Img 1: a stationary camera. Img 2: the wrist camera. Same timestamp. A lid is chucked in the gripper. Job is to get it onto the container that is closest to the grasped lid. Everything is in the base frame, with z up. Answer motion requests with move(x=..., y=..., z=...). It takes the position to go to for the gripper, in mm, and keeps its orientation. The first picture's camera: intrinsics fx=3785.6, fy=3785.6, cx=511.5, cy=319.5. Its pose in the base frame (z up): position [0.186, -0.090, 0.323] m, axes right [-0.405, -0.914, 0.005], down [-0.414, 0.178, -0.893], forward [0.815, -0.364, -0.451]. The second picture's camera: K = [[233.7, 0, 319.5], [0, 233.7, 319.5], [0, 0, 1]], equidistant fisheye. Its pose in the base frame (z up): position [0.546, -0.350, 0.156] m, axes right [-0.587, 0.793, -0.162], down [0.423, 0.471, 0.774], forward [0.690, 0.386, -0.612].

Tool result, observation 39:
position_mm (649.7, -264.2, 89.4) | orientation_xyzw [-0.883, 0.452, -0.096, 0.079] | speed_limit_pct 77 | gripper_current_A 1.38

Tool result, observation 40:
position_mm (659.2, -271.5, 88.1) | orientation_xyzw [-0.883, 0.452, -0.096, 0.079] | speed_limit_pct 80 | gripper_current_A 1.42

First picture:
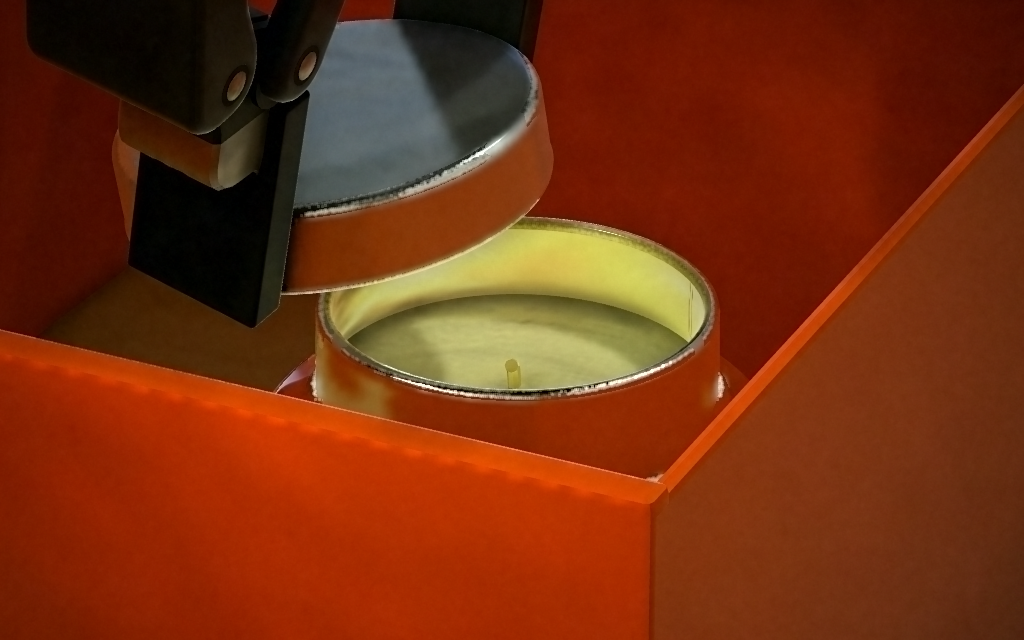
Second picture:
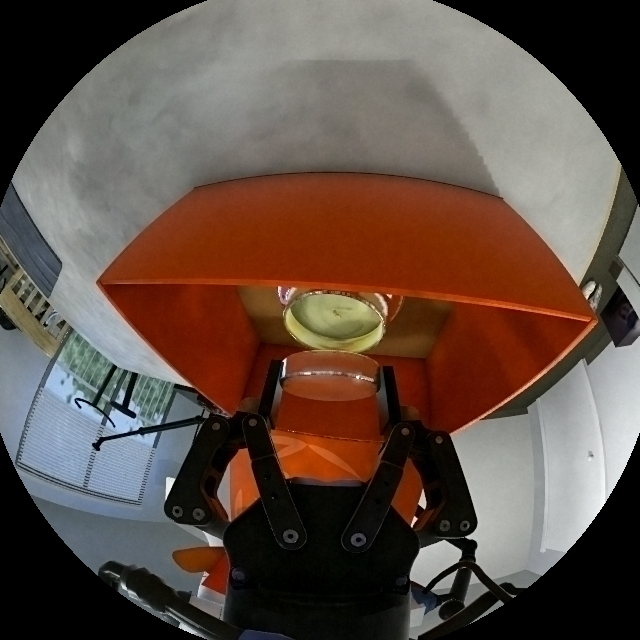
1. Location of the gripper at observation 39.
(649.7, -264.2, 89.4)

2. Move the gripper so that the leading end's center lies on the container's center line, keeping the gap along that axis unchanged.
move(x=636.0, y=-289.9, z=88.1)

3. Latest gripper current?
1.42 A
